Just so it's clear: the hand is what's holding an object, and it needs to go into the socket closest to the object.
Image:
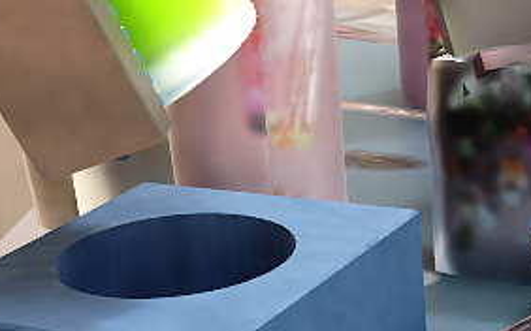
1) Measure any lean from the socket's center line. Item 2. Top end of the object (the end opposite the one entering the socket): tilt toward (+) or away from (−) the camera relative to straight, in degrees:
2°
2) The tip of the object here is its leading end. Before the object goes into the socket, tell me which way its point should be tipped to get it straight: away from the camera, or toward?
Toward
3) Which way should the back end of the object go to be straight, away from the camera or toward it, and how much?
Away from the camera, 2 degrees.
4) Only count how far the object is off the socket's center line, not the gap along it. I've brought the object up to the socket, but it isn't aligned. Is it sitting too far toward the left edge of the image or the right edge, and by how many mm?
The right edge, 1.0 mm
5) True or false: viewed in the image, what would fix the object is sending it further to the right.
False
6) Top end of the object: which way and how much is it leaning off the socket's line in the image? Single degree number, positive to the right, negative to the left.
-27°
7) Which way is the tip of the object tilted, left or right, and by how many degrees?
Right, 27 degrees
